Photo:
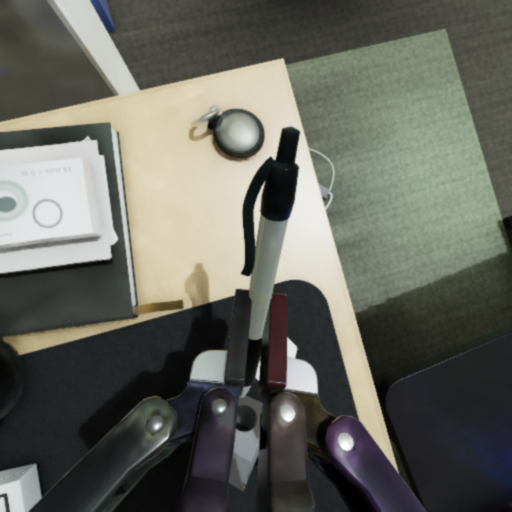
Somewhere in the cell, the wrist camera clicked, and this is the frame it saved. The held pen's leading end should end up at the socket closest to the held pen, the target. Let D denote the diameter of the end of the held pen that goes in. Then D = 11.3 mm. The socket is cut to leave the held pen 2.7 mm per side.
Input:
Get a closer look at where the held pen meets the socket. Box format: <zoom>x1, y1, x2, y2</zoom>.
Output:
<zoom>150, 340, 300, 490</zoom>
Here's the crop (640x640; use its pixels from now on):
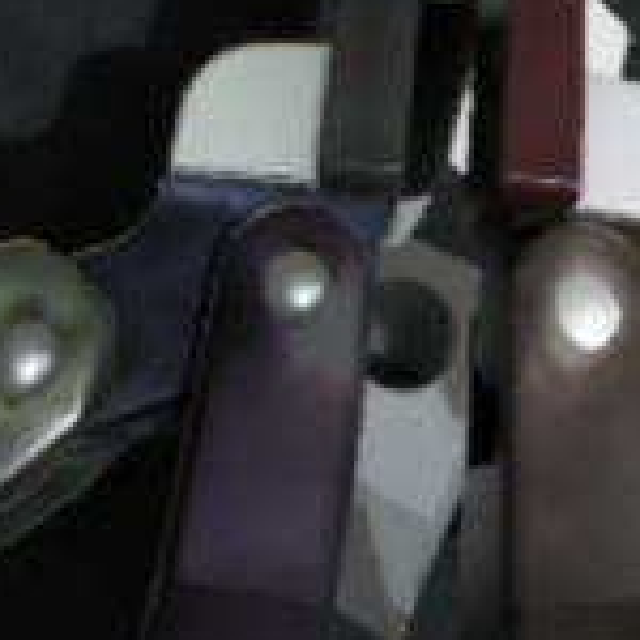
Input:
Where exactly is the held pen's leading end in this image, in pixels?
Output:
[392, 232]
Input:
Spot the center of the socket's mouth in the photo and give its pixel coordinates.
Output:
[401, 332]
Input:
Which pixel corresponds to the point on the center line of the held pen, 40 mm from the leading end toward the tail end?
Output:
[426, 49]
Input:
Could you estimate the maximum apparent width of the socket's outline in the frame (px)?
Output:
115 px
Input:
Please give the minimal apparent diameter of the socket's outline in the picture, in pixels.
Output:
110 px
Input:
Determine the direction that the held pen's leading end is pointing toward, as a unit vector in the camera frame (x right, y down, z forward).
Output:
[-0.13, 0.81, 0.57]
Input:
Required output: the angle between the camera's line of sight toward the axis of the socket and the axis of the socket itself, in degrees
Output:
31 degrees
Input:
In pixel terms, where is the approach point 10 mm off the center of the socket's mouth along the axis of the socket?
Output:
[409, 292]
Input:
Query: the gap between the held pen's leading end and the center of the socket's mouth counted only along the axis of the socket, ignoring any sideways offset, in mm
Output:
27.4 mm
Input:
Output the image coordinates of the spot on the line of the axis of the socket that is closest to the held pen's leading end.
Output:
[425, 217]
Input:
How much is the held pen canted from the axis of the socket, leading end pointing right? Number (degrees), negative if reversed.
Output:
0
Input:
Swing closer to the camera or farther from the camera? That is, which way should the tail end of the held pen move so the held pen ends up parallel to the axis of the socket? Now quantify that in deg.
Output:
farther, 5 degrees
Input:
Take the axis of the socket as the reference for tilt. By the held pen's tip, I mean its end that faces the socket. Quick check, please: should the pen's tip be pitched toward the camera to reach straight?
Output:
Yes
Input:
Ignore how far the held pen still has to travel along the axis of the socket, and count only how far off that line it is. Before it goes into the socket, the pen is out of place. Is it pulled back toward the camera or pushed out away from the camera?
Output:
Pulled back
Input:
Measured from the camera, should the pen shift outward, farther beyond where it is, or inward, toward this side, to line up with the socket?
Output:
Outward
